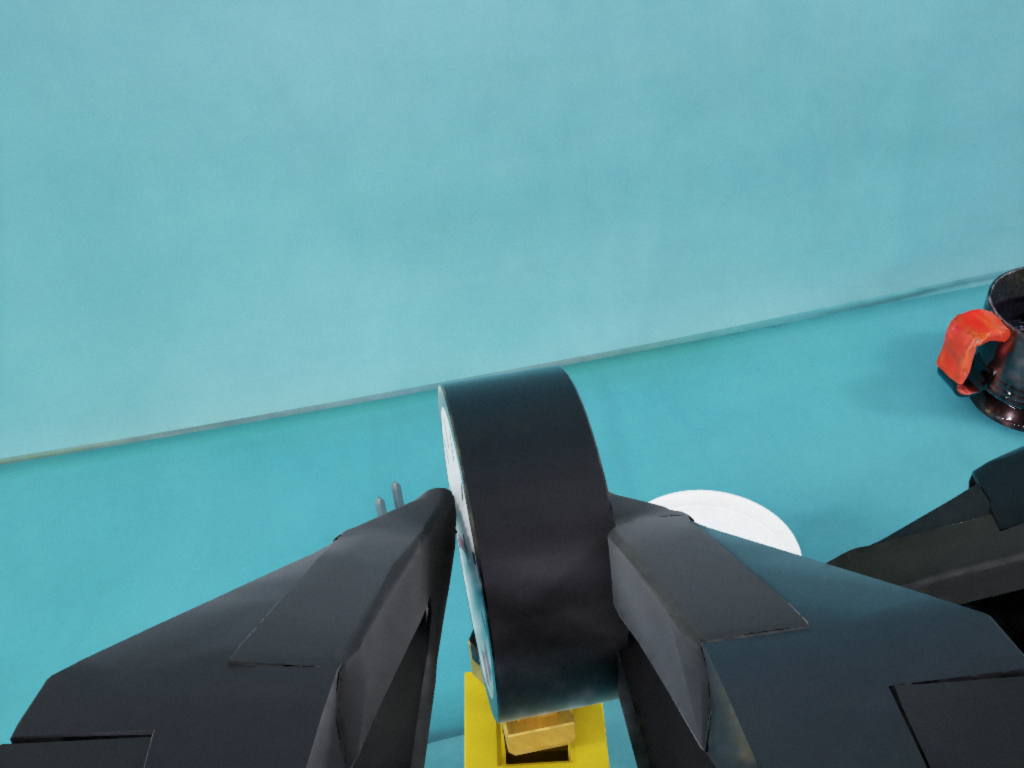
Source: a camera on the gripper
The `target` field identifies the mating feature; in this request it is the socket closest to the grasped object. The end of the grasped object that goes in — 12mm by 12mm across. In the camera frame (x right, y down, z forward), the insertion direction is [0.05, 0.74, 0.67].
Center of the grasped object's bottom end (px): [535, 725]
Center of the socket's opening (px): [534, 728]
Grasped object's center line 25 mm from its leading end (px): [530, 642]
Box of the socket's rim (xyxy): [498, 694, 572, 763]
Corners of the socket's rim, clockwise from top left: [498, 698], [567, 694], [572, 759], [500, 763]
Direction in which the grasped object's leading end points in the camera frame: [0.05, 0.76, 0.65]
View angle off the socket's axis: 30°
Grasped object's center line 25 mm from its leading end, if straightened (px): [529, 646]
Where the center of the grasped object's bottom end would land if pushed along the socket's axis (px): [536, 737]

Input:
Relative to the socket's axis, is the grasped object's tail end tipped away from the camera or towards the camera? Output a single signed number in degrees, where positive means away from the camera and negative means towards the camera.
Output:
+2

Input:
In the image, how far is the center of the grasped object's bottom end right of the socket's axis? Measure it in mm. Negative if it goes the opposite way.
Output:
+0.2

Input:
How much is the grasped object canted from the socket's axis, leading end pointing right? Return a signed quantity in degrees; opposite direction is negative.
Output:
-1

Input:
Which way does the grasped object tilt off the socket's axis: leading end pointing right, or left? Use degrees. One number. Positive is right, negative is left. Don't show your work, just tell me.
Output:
-1

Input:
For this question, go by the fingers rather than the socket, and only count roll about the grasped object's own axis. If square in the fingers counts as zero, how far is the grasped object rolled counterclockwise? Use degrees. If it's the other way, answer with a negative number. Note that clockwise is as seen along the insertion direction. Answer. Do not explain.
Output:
+10

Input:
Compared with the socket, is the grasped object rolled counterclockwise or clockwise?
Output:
Counterclockwise

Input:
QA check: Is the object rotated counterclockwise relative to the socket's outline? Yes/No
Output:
Yes
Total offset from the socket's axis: 1.9 mm
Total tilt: 2°
